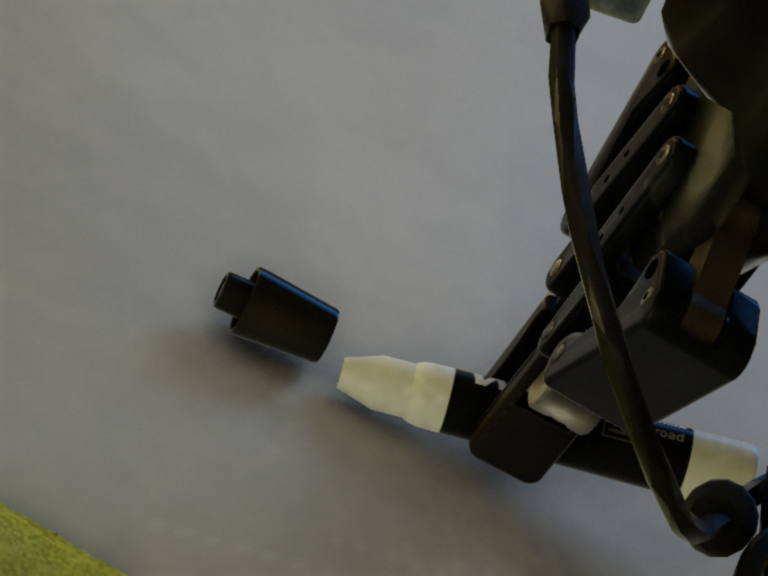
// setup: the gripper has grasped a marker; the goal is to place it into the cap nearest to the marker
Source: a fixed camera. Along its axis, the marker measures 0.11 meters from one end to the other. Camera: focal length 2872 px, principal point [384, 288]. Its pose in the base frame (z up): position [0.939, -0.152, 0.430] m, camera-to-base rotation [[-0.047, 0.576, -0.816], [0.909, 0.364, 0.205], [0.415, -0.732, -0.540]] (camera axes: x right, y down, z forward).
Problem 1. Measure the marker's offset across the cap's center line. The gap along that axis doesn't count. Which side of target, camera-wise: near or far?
Near.
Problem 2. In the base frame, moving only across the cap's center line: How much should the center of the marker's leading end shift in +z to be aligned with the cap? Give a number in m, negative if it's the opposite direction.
0.0035
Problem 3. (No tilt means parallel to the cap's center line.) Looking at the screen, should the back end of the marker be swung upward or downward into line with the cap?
downward
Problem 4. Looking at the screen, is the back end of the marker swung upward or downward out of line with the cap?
upward
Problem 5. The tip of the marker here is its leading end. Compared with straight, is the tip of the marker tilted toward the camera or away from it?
The tip is tilted 7.8° away from the camera.
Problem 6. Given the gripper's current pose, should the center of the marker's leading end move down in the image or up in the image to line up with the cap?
Up
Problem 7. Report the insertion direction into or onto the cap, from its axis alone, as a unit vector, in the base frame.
[-0.06, -1.00, 0.01]
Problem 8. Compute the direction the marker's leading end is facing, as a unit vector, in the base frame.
[-0.08, -0.98, -0.20]
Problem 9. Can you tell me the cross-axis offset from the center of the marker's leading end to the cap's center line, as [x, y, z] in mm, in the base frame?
[-7.3, 0.5, 3.5]
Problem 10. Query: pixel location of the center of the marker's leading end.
[340, 372]
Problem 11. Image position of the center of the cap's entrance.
[325, 336]
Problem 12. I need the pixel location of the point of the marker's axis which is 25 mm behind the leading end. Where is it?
[433, 397]
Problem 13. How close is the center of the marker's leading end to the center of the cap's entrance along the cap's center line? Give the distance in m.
0.0068 m
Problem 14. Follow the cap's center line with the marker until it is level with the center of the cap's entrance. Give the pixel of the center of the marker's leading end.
[316, 361]
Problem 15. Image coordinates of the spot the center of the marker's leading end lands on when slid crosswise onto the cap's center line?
[349, 346]
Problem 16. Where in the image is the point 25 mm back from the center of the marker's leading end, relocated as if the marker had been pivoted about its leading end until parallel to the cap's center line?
[426, 411]
